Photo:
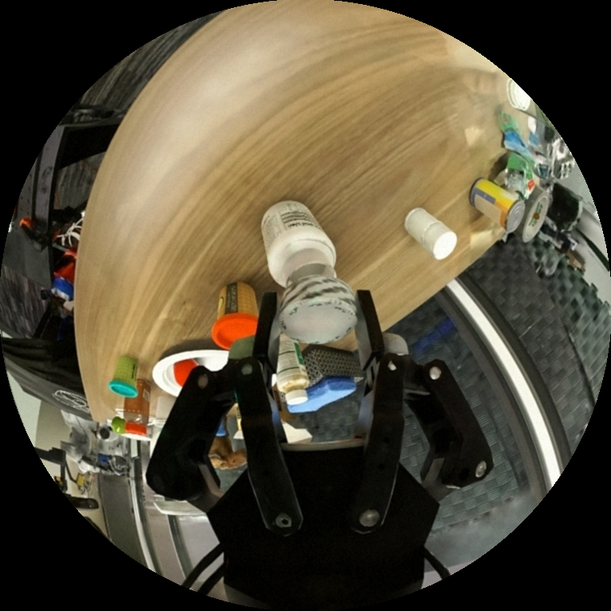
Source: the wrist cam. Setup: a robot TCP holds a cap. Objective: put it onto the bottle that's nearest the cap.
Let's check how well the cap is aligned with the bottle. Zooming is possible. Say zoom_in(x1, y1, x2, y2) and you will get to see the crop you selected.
zoom_in(250, 230, 370, 350)
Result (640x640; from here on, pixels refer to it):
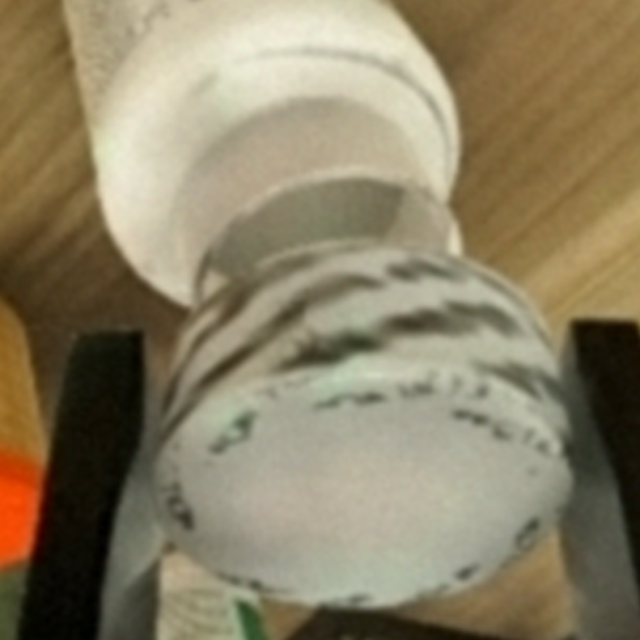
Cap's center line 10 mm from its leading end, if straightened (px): (392, 444)
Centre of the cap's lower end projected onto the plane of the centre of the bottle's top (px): (326, 280)
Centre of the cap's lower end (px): (362, 371)
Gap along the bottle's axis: 14.3 mm
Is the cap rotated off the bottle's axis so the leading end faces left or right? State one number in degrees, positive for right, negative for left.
14
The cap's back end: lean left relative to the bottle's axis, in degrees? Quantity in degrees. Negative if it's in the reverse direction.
14
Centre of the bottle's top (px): (329, 282)
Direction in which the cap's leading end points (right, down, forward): [0.01, -0.76, 0.65]
